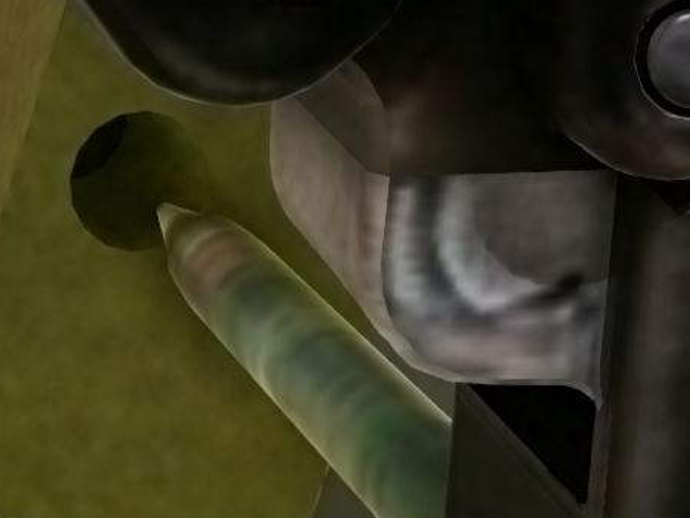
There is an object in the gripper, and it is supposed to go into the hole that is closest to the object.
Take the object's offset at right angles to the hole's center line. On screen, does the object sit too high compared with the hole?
No
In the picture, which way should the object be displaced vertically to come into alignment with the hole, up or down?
Up
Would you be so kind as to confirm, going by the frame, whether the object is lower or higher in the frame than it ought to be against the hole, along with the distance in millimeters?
Lower, 3 mm
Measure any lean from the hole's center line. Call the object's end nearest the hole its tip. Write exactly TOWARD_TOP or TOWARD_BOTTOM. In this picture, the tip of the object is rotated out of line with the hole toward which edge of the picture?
TOWARD_TOP
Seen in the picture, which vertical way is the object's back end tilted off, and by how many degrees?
Down, 3°
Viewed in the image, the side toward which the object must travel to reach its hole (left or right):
Left
